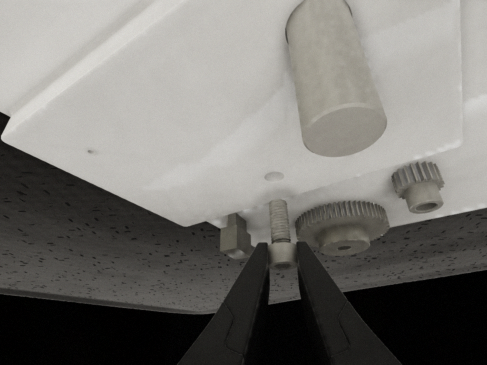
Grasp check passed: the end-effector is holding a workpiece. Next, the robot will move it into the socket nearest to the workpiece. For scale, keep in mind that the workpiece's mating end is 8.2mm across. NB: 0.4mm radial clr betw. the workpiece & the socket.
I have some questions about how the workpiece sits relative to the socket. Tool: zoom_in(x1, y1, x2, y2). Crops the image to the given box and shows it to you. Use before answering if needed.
zoom_in(210, 130, 330, 250)
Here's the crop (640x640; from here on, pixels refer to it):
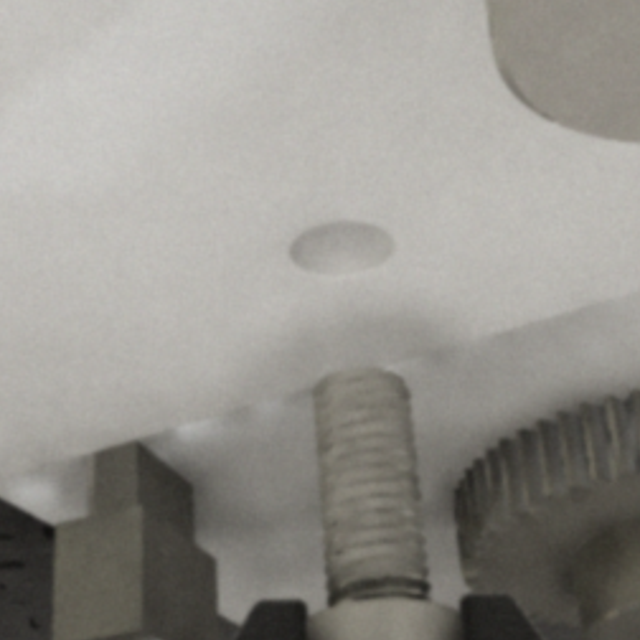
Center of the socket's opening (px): (342, 251)
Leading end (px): (360, 389)
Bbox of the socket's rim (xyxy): [290, 223, 394, 278]
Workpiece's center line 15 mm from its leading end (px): (375, 558)
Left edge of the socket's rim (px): (290, 255)
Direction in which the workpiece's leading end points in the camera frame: [-0.02, -0.86, 0.51]
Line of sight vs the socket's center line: 58°
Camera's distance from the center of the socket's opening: 14.1 cm
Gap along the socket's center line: 0.0126 m
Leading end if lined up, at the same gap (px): (352, 379)
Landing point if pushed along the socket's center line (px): (350, 262)
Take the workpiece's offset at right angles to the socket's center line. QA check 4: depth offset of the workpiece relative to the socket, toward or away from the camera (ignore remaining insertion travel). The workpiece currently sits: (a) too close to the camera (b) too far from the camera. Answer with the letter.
b
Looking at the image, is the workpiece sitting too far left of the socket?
No
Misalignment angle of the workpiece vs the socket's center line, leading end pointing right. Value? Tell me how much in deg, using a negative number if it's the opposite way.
0
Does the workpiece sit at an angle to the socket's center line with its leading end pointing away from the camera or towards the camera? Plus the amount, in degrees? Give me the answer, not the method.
0°
